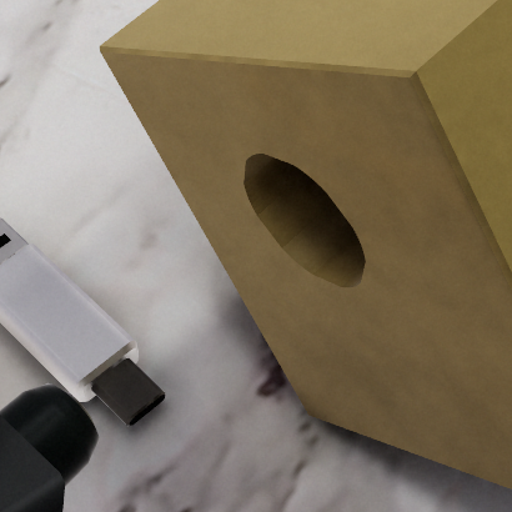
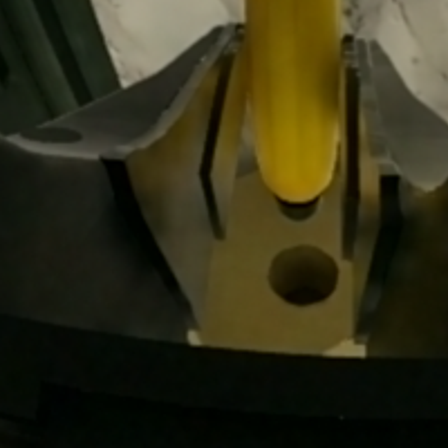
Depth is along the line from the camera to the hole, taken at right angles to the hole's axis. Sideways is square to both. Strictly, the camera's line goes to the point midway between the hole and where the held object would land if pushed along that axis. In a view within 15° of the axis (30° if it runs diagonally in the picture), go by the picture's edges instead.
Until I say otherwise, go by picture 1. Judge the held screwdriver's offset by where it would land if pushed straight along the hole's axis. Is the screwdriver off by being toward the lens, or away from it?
Toward the lens, 3.1 mm.
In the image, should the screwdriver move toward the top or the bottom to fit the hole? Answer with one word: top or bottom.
bottom
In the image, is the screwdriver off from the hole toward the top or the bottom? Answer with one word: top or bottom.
top
